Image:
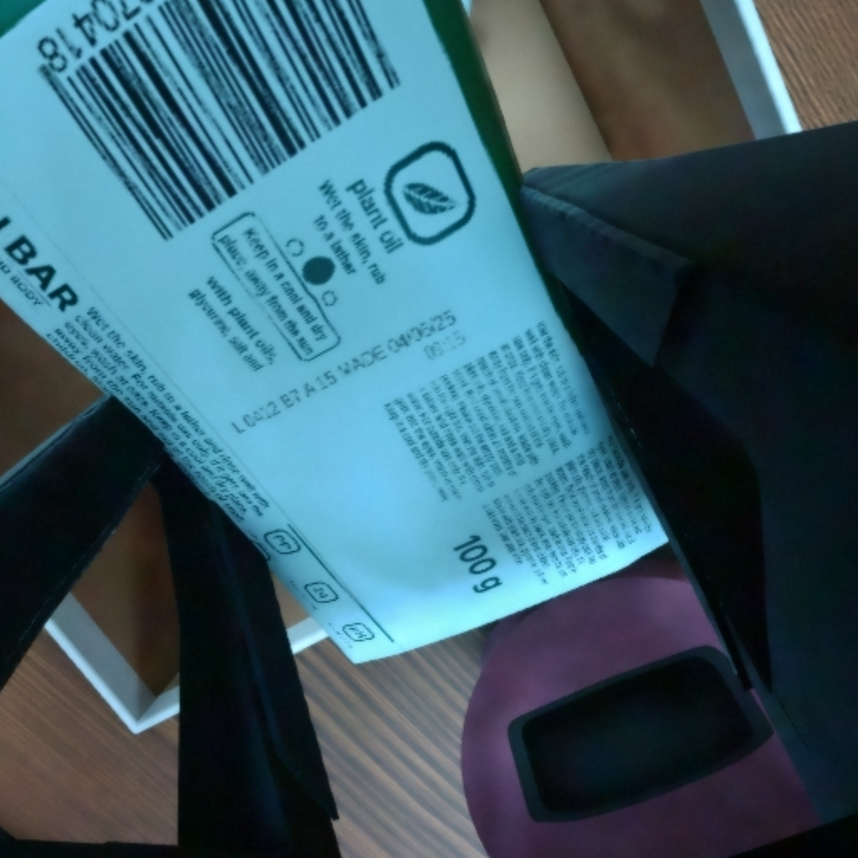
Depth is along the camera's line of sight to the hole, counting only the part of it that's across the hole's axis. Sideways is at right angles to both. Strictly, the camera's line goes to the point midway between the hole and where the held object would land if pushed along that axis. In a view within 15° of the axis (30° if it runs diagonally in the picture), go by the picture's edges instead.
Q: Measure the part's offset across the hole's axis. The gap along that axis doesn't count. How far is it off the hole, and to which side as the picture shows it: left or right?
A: 6 mm to the left
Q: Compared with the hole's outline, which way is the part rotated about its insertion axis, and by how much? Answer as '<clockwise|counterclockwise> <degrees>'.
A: clockwise 4
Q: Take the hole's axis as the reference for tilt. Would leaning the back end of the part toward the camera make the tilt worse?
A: No
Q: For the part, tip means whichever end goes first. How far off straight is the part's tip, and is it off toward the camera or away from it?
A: 12°, toward the camera
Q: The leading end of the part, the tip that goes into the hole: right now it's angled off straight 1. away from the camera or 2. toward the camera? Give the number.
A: 2
